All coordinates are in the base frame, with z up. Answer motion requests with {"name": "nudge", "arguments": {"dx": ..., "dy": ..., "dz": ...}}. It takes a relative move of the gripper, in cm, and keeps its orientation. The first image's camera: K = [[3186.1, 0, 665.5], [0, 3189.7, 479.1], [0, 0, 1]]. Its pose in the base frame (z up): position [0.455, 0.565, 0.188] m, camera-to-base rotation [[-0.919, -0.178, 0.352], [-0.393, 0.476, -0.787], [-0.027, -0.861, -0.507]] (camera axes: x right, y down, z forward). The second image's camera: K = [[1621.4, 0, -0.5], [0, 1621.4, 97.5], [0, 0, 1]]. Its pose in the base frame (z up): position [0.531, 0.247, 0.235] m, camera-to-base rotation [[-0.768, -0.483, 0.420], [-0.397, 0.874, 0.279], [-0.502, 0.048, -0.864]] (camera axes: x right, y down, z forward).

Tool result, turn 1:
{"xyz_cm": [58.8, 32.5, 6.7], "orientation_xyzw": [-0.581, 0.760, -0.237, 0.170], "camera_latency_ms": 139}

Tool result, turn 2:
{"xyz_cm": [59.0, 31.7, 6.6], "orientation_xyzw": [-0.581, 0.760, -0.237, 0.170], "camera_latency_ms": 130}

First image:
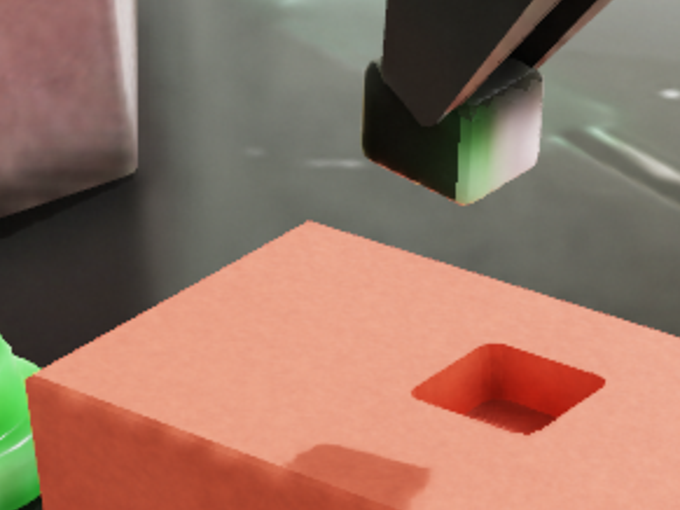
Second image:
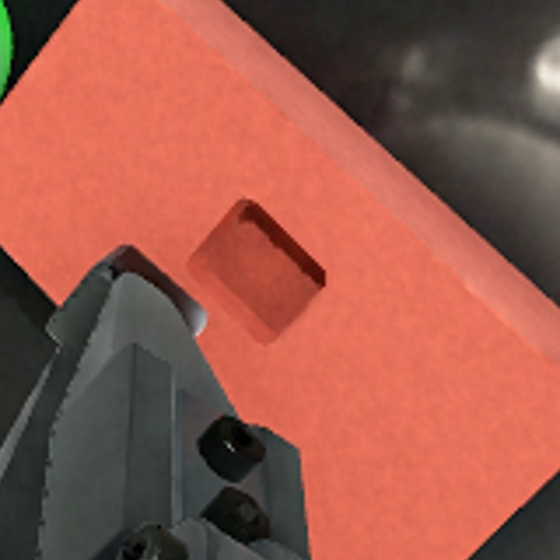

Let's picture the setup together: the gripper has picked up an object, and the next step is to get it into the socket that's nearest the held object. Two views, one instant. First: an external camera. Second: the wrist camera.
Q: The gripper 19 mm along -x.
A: {"name": "nudge", "arguments": {"dx": -1.9, "dy": 0.0, "dz": 0.0}}

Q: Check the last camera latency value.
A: 130 ms
